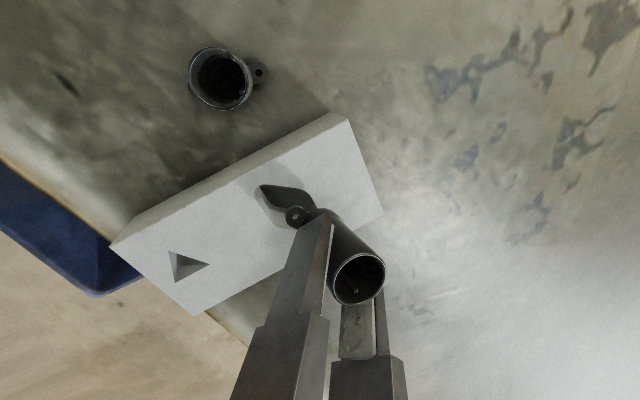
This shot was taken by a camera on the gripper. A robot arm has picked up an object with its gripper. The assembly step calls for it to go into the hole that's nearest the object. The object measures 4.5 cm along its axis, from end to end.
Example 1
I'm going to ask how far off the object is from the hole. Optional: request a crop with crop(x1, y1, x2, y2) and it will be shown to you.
crop(200, 160, 430, 390)
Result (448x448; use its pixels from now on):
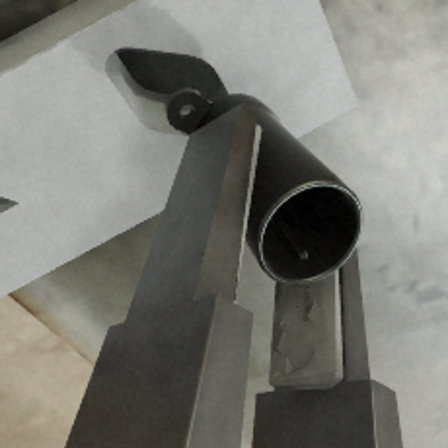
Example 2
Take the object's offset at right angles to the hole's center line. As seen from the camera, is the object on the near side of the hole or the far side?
far
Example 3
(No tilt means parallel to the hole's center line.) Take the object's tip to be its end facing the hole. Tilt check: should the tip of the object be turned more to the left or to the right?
right
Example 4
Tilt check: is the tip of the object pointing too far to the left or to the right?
left
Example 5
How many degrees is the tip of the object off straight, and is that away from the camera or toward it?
7°, away from the camera
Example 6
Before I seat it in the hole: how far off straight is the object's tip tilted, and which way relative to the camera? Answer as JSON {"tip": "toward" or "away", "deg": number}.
{"tip": "away", "deg": 7}
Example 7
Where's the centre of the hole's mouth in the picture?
(177, 95)
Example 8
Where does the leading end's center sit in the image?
(233, 136)
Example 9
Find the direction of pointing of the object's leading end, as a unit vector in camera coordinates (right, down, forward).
[-0.31, -0.28, 0.91]
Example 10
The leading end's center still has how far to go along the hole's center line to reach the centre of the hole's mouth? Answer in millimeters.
18 mm
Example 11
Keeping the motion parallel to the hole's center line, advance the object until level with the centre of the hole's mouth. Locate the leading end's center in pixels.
(218, 103)
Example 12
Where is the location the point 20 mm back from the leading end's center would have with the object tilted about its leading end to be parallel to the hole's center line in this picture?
(253, 184)
